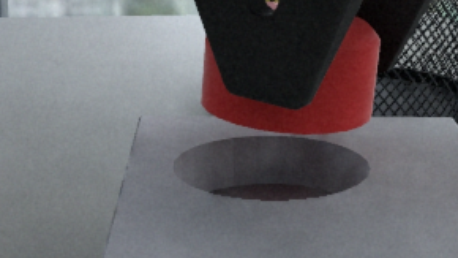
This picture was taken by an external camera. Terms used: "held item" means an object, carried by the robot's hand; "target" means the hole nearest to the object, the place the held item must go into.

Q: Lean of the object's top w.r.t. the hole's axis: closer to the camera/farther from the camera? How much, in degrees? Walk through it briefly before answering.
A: If it were straight, the object would be seen about 74° from end-on
It's seen about 73° from end-on
Its top leans 74 - 73 = 1° closer to the camera, so its lower end points farther from the camera
=> closer, 1 degree
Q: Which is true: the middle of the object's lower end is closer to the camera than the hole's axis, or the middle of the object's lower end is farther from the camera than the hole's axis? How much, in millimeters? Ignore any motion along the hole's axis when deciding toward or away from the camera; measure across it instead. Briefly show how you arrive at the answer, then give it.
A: Lower end at (287, 106), hole at (272, 165)
Gap along the axis ≈ 8.2 mm
Pushed straight in, it lands at (286, 149)
Its miss has a component of 15.7 px farther from the camera
Scale that way ≈ 1.82 px/mm
Offset = 15.7 / 1.82 = 8.6 mm
=> farther, 8.6 mm
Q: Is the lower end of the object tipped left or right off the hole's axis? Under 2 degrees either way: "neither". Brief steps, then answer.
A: Lower end at (287, 106)
10 mm back along its center line: (292, 52)
If it were straight, that would be at (288, 51)
The difference has a component of 3.6 px right
At about 5.72 px/mm, that's 3.6 / 5.72 = 0.6 mm
Its top leans asin(0.6 / 10) = 3° that way, so its lower end points left
=> left
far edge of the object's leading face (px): (287, 82)
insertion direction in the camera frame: [-0.06, 0.96, 0.26]
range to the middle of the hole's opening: 17.4 cm
